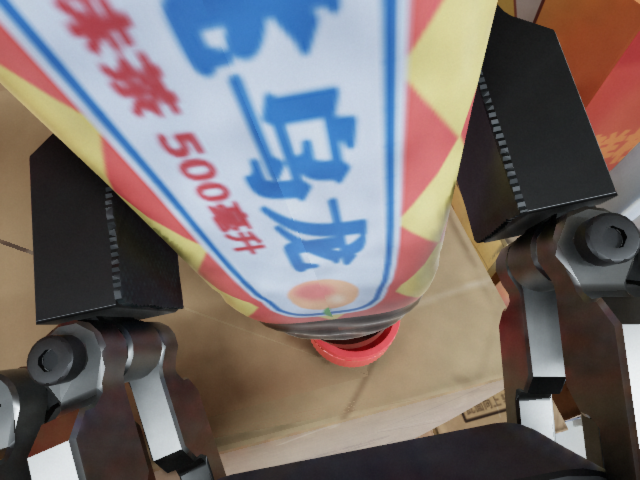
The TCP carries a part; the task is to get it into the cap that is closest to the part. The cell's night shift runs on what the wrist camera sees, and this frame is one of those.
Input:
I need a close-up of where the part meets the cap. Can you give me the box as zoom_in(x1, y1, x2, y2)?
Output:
zoom_in(140, 90, 530, 480)
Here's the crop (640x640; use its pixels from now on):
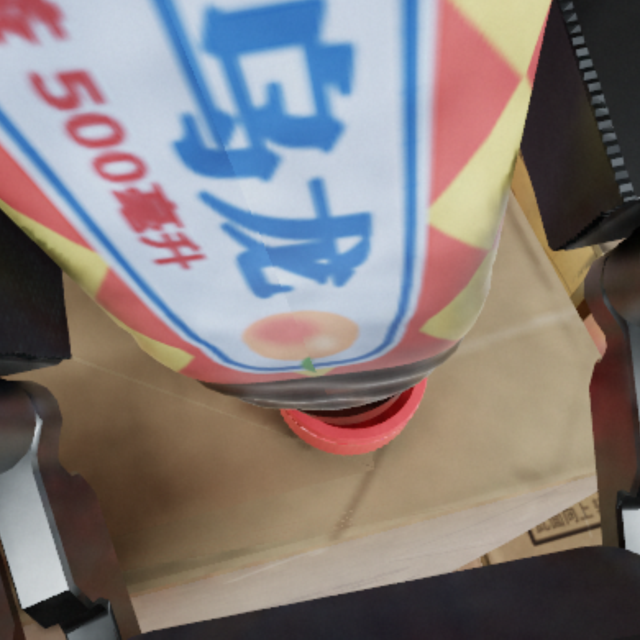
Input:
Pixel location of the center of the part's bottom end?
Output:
[343, 356]
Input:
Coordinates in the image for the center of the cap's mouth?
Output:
[349, 362]
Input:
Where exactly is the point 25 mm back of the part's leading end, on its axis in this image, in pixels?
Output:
[331, 315]
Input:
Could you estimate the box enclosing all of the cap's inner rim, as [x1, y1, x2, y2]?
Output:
[282, 302, 417, 428]
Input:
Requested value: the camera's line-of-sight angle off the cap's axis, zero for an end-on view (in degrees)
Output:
23
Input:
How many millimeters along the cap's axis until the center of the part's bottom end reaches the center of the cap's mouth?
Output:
4.8 mm
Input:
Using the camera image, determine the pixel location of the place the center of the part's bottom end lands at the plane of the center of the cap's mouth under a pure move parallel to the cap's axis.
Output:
[341, 364]
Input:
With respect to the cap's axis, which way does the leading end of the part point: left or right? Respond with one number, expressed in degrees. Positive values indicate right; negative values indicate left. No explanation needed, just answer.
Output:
+10
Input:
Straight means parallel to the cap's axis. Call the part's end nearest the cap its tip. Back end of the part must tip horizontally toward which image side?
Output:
Right
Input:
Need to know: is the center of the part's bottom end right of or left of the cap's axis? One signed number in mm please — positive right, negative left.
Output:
-2.0
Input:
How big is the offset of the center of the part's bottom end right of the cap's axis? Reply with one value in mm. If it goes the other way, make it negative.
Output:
-2.0
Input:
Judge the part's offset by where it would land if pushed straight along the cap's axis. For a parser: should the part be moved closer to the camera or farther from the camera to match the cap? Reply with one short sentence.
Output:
It should be moved farther from the camera.
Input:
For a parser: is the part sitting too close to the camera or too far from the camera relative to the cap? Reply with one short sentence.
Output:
It is too close to the camera.
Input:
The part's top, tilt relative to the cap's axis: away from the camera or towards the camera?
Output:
Towards
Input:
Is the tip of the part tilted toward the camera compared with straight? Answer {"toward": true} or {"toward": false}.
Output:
{"toward": false}
